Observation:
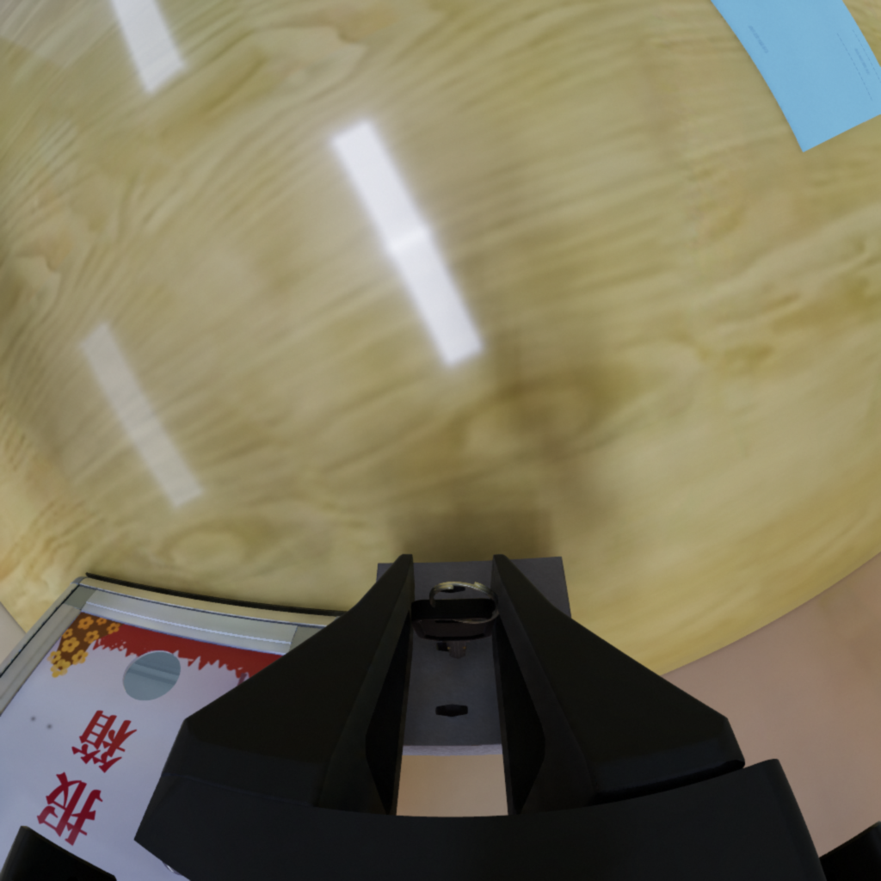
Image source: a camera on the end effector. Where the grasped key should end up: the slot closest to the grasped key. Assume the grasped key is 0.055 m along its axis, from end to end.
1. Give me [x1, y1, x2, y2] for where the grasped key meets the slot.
[400, 620, 500, 720]
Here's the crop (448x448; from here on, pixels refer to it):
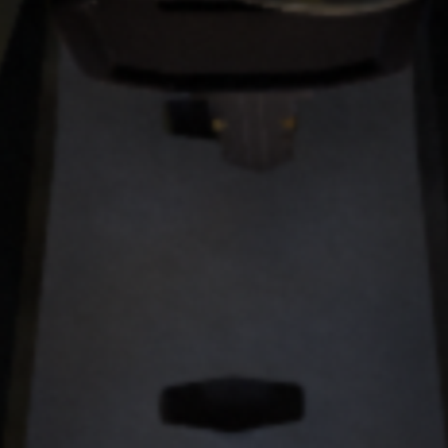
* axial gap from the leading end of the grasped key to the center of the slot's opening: 2 mm

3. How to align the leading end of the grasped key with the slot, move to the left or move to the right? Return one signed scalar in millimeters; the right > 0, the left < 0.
-2
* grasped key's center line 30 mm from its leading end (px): (244, 29)
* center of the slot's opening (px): (231, 116)
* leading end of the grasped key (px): (259, 164)

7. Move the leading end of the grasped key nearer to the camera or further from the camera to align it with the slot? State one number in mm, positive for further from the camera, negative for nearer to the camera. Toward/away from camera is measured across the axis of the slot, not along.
5

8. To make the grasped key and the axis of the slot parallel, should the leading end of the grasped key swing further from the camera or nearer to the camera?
nearer

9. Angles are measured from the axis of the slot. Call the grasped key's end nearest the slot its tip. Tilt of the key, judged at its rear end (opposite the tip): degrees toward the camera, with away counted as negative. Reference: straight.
2°
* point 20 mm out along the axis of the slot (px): (217, 18)
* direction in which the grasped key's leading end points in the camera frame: [0.06, 0.69, 0.72]
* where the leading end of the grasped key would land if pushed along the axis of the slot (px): (259, 171)
